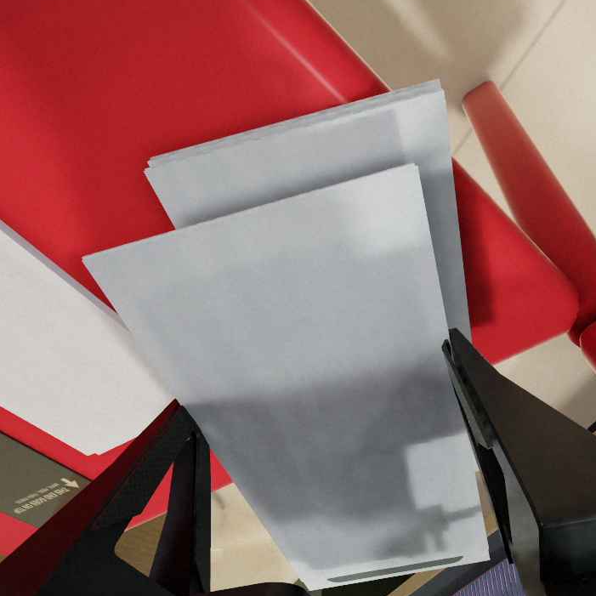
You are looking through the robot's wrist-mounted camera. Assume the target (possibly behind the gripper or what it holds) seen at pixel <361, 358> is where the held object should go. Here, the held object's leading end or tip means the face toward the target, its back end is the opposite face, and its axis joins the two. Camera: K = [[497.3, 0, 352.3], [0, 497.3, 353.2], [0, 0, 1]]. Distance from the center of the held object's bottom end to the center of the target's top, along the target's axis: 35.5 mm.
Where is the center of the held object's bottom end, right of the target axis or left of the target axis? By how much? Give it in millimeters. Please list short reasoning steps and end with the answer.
Leading end at (343, 449), target at (361, 358)
Gap along the axis ≈ 35.5 mm
Pushed straight on, it lands at (342, 374)
Its miss has a component of 18.8 px left
Scale that way ≈ 2.58 px/mm
Offset = 18.8 / 2.58 = 7.3 mm
Answer: left, 7.3 mm
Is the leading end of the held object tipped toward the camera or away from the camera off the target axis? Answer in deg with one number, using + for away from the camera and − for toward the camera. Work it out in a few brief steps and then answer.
If it were straight, the held object would be seen about 55° from end-on
It's seen about 49° from end-on
Its back end leans 55 - 49 = 6° toward the camera, so its leading end points away from the camera
Answer: 6
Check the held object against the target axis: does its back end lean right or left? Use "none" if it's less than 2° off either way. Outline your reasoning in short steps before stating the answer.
Leading end at (343, 449)
10 mm back along its center line: (344, 473)
If it were straight, that would be at (343, 475)
The difference has a component of 0.5 px right
At about 3.05 px/mm, that's 0.5 / 3.05 = 0.2 mm
Its back end leans asin(0.2 / 10) = 1° that way, so its leading end points left
Answer: none
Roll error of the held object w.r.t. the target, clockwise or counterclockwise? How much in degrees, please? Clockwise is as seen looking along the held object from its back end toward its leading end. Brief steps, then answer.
Across its leading end, its midline runs from (230, 473) to (464, 424)
Matched to the target, that would run from (229, 472) to (464, 426)
So it's rolled about 1° counterclockwise
Answer: counterclockwise, 1°
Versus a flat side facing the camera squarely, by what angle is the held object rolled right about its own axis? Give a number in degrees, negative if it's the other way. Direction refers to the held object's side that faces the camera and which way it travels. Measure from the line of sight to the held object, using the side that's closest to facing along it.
-15
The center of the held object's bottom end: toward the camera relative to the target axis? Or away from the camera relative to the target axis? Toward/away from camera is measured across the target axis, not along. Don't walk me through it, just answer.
away
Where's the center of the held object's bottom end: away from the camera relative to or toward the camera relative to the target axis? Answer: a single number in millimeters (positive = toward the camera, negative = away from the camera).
-8.7
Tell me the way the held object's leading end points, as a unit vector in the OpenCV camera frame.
[-0.04, -0.62, 0.78]
